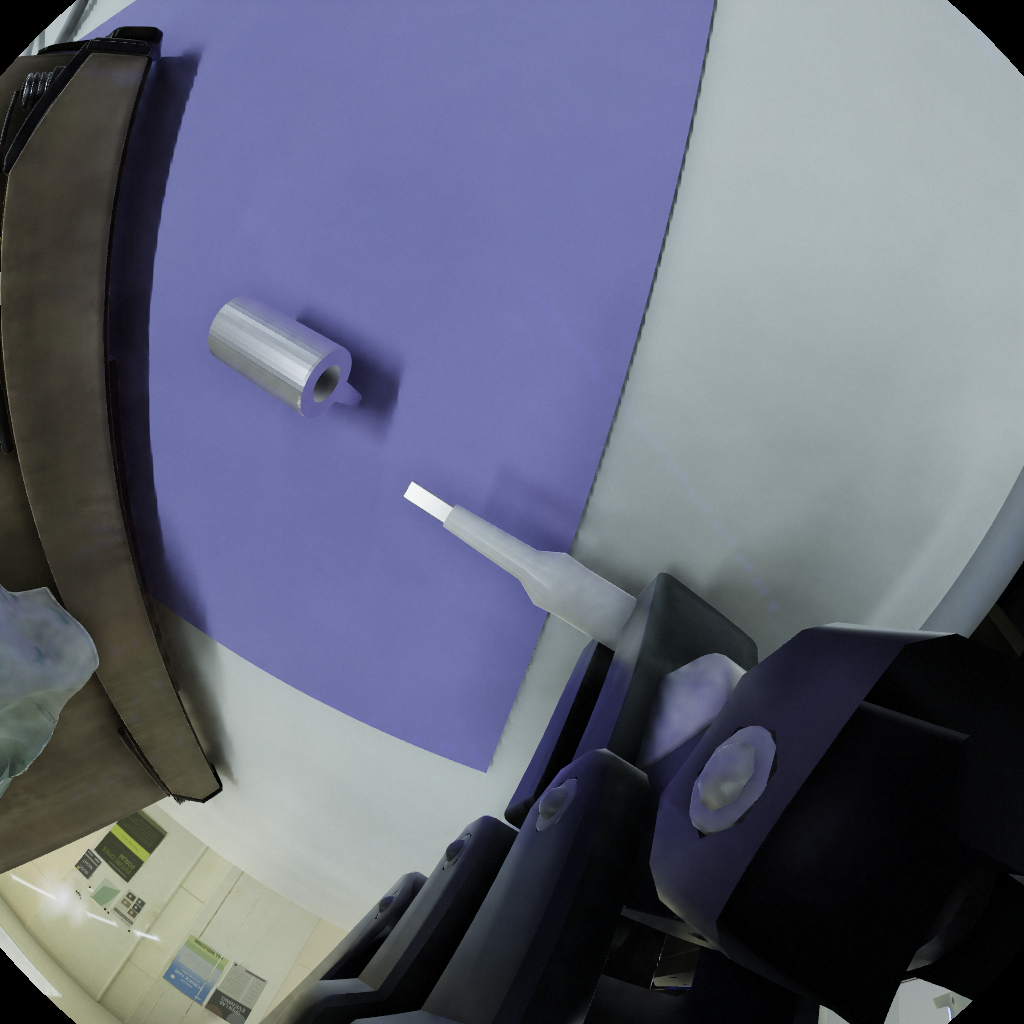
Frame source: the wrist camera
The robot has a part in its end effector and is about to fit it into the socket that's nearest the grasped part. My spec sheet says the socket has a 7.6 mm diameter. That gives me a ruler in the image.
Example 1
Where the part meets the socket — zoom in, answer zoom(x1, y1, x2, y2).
zoom(210, 180, 680, 650)
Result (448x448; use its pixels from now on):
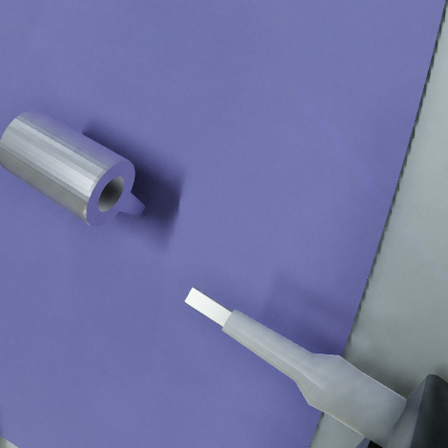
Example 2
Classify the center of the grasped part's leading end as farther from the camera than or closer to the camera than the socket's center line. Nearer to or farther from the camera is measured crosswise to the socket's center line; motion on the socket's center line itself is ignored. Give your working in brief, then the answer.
Leading end at (188, 293), socket at (111, 194)
Gap along the axis ≈ 25.2 mm
Pushed straight in, it lands at (75, 219)
Its miss has a component of 17.1 px closer to the camera
Scale that way ≈ 2.56 px/mm
Offset = 17.1 / 2.56 = 6.7 mm
Final answer: closer
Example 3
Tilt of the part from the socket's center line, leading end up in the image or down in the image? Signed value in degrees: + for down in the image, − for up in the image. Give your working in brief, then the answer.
Leading end at (188, 293)
30 mm back along its center line: (346, 393)
If it were straight, that would be at (346, 392)
The difference has a component of 1.3 px down in the image
At about 6.22 px/mm, that's 1.3 / 6.22 = 0.2 mm
Its rear end leans asin(0.2 / 30) = 0° that way
Final answer: 0
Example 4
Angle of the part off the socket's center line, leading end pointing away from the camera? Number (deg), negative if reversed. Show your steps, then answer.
If it were straight, the part would be seen about 77° from end-on
It's seen about 76° from end-on
Its rear end leans 77 - 76 = 1° closer to the camera, so its leading end points farther from the camera
Final answer: 1
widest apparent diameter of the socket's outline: 40 px
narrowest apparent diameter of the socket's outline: 18 px
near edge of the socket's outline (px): (103, 188)
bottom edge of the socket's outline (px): (100, 211)
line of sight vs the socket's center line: 62°
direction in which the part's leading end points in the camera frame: [-0.84, -0.53, 0.02]
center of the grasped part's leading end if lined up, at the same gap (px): (219, 260)
